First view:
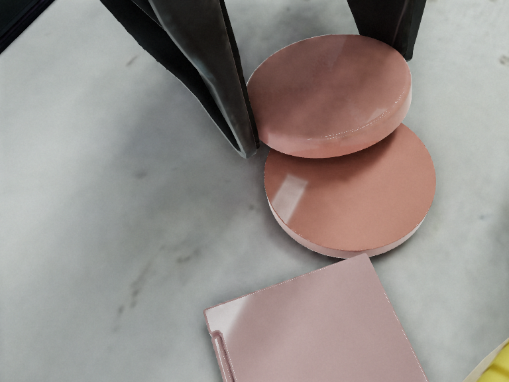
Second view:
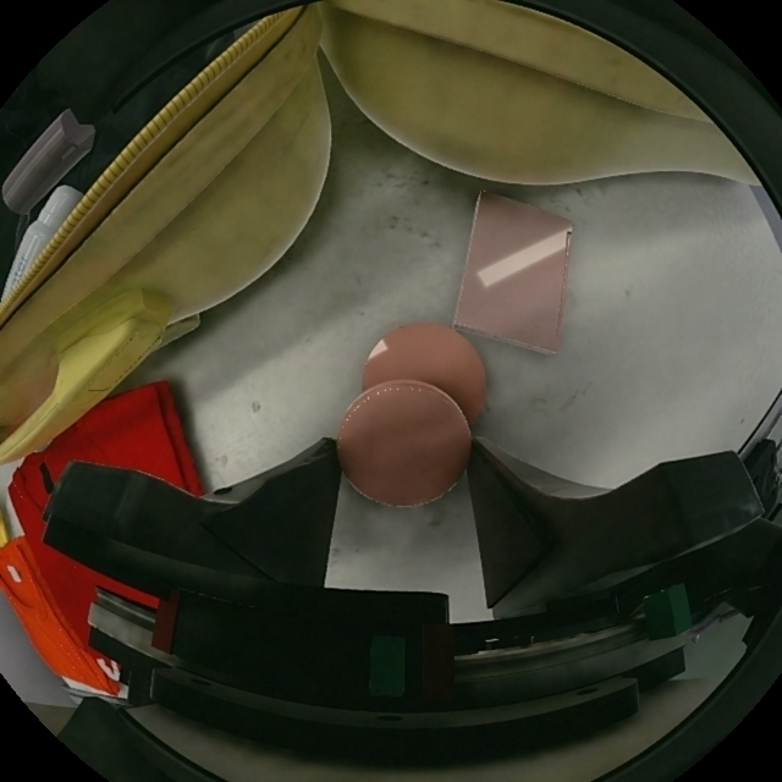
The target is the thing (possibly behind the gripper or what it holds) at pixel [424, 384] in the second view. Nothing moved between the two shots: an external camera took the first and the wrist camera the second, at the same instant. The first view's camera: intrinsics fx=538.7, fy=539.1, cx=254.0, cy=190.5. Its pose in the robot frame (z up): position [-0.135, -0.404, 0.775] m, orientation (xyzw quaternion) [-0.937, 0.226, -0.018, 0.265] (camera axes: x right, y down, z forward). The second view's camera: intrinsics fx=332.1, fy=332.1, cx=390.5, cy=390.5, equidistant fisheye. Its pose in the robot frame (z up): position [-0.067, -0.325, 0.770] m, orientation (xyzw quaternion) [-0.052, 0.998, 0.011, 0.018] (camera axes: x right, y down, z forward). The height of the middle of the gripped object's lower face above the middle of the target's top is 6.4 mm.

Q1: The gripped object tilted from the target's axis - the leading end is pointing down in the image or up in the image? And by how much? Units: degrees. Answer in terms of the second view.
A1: Up, 13°
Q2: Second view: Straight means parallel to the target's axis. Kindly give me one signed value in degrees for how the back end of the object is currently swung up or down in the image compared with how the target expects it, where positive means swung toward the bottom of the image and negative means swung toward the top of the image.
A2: +13°
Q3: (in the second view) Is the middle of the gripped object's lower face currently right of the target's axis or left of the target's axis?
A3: Left
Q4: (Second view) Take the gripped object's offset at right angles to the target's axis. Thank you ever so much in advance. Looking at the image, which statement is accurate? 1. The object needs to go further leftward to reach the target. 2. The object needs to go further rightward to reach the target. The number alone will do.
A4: 2
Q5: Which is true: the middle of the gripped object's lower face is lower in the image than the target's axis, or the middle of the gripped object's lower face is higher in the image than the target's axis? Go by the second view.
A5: Lower
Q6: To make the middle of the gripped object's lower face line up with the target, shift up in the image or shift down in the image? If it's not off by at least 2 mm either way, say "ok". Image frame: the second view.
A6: Up
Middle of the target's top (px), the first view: (348, 172)
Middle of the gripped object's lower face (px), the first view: (327, 99)
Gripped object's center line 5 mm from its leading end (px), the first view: (325, 88)
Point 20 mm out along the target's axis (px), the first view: (352, 137)
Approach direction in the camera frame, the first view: [0.09, 0.51, 0.86]
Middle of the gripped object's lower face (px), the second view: (403, 443)
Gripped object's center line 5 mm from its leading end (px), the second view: (403, 448)
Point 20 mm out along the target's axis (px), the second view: (427, 384)
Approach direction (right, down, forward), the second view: [0.04, -0.02, 1.00]
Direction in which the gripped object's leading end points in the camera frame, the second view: [0.02, -0.25, 0.97]
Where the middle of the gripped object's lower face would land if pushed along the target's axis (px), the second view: (403, 441)
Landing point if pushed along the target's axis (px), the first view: (326, 111)
